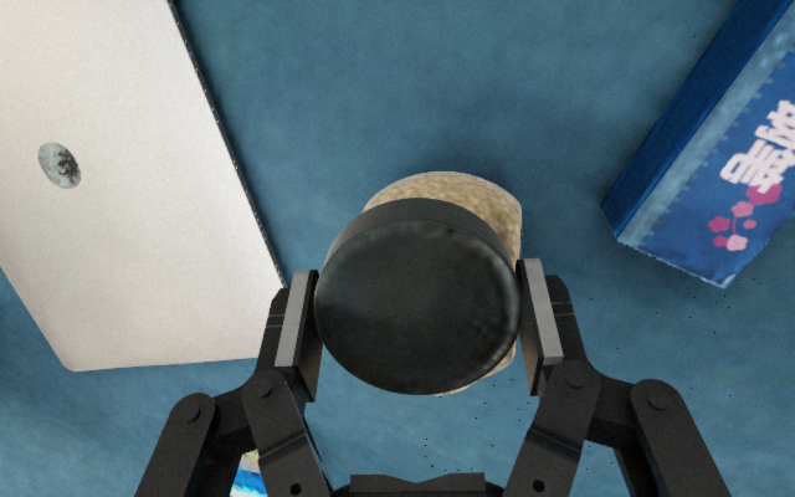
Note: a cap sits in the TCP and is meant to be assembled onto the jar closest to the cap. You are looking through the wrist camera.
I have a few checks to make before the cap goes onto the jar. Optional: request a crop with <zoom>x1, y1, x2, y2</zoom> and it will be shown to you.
<zoom>250, 40, 670, 460</zoom>
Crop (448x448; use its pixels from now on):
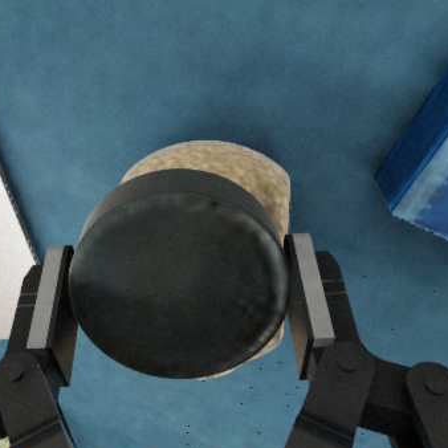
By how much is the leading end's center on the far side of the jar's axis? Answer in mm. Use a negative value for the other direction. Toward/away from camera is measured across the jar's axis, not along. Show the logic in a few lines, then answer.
Leading end at (179, 262), jar at (183, 321)
Gap along the axis ≈ 7.5 mm
Pushed straight on, it lands at (183, 251)
Its miss has a component of 65.8 px nearer to the camera
Scale that way ≈ 2.35 px/mm
Offset = 65.8 / 2.35 = 28.0 mm
Final answer: -28.0
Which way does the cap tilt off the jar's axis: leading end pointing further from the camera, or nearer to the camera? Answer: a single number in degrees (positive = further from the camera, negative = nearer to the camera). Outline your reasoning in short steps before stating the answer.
Leading end at (179, 262)
10 mm back along its center line: (178, 279)
If it were straight, that would be at (172, 279)
The difference has a component of 1.5 px nearer to the camera
At about 2.68 px/mm, that's 1.5 / 2.68 = 0.6 mm
Its tail end leans asin(0.6 / 10) = 3° that way, so its leading end points further from the camera
Final answer: 3
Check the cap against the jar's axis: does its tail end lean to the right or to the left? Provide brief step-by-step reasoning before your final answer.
Leading end at (179, 262)
10 mm back along its center line: (178, 279)
If it were straight, that would be at (172, 279)
The difference has a component of 6.1 px to the right
At about 3.26 px/mm, that's 6.1 / 3.26 = 1.9 mm
Its tail end leans asin(1.9 / 10) = 11° that way, so its leading end points to the left
Final answer: right
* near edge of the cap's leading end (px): (209, 171)
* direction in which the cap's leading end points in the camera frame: [0.05, -0.45, 0.89]
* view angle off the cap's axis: 31°
